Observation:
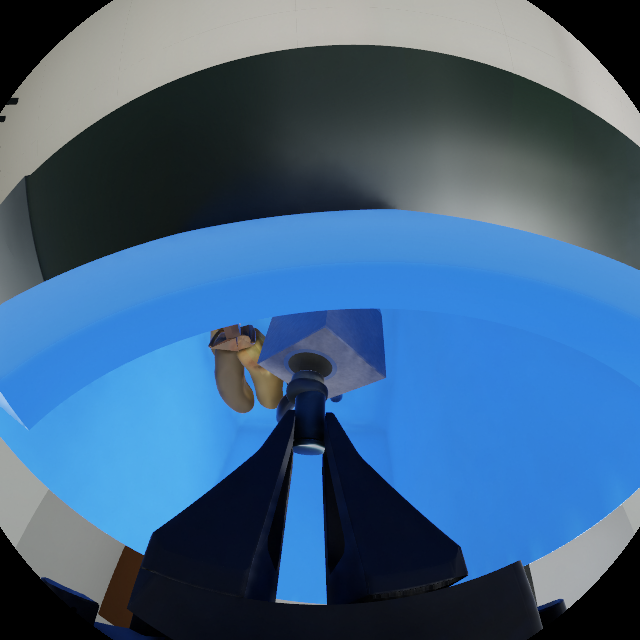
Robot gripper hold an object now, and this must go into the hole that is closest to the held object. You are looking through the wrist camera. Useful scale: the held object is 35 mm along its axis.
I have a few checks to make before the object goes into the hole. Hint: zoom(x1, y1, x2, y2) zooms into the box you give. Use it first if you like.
zoom(240, 320, 400, 480)
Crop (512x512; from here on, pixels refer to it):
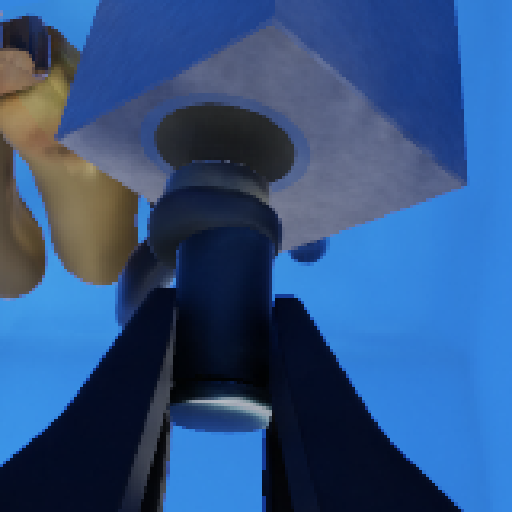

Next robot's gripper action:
Swing the object's tail end 5° left, pivoting on its leading end. Then slide it straight in.

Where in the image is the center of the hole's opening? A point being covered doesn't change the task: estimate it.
(224, 149)

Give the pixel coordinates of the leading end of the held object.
(218, 182)

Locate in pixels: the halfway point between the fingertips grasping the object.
(223, 324)

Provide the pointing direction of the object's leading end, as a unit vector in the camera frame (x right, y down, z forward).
[0.03, -0.71, 0.71]

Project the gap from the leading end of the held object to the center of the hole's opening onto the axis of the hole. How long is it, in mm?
6 mm

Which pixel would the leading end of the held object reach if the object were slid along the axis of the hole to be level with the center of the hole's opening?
(223, 148)

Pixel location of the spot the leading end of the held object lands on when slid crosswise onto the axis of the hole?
(218, 183)
